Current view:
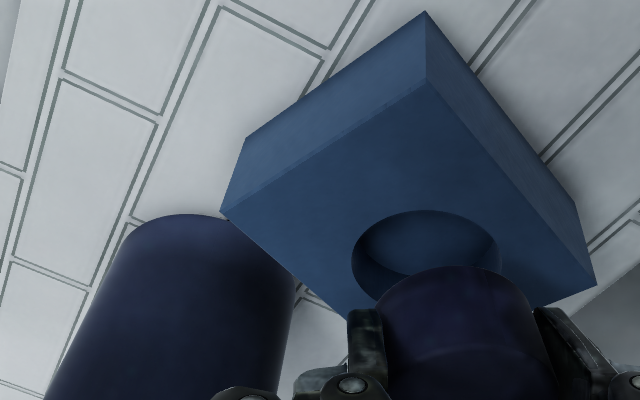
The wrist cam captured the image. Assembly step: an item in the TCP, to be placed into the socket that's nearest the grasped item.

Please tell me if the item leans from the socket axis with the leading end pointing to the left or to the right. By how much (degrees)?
7 degrees left
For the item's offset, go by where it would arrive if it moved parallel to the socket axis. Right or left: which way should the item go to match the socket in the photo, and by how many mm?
Left, 6.0 mm
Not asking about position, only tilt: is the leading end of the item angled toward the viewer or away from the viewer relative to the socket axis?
Away
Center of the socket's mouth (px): (425, 266)
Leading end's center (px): (448, 325)
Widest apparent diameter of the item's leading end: 163 px
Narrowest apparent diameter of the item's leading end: 115 px
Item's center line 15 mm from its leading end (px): (458, 369)
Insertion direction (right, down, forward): [0.12, -0.64, 0.76]
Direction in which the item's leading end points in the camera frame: [0.01, -0.56, 0.83]
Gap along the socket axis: 22.5 mm
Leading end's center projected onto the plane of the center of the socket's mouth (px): (446, 264)
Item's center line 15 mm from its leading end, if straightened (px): (450, 373)
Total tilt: 9 degrees
